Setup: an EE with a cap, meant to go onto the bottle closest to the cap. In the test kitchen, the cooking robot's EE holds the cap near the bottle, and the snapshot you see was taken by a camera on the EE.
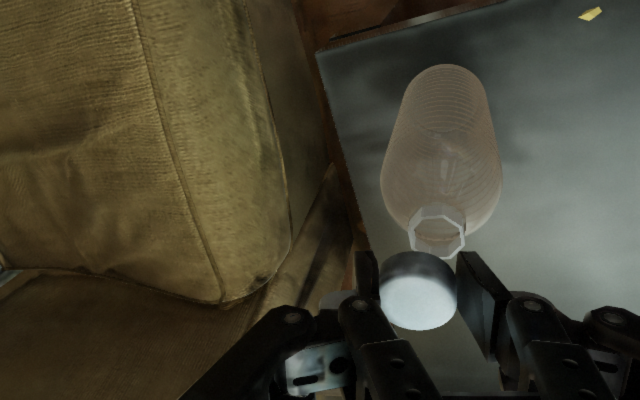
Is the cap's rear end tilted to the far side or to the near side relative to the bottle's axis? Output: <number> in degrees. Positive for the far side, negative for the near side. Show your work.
Leading end at (415, 280)
10 mm back along its center line: (414, 298)
If it were straight, that would be at (414, 297)
The difference has a component of 1.5 px to the far side
At about 2.06 px/mm, that's 1.5 / 2.06 = 0.7 mm
Its rear end leans asin(0.7 / 10) = 4° that way, so its leading end points to the near side
Final answer: 4
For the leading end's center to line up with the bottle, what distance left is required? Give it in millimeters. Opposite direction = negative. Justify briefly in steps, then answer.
Leading end at (415, 280), bottle at (436, 238)
Gap along the axis ≈ 26.7 mm
Pushed straight on, it lands at (419, 240)
Its miss has a component of 16.6 px left
Scale that way ≈ 2.36 px/mm
Offset = 16.6 / 2.36 = 7.0 mm
Final answer: -7.0
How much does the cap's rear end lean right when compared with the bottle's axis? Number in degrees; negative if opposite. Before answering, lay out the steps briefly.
Leading end at (415, 280)
10 mm back along its center line: (414, 298)
If it were straight, that would be at (414, 297)
The difference has a component of 0.2 px right
At about 2.78 px/mm, that's 0.2 / 2.78 = 0.1 mm
Its rear end leans asin(0.1 / 10) = 1° that way, so its leading end points left
Final answer: 1
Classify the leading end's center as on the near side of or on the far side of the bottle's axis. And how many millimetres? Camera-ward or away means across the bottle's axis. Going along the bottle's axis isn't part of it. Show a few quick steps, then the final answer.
Leading end at (415, 280), bottle at (436, 238)
Gap along the axis ≈ 26.7 mm
Pushed straight on, it lands at (419, 240)
Its miss has a component of 3.7 px to the far side
Scale that way ≈ 1.89 px/mm
Offset = 3.7 / 1.89 = 2.0 mm
Final answer: far side, 2.0 mm
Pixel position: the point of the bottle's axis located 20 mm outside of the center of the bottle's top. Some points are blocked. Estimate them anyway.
(435, 266)
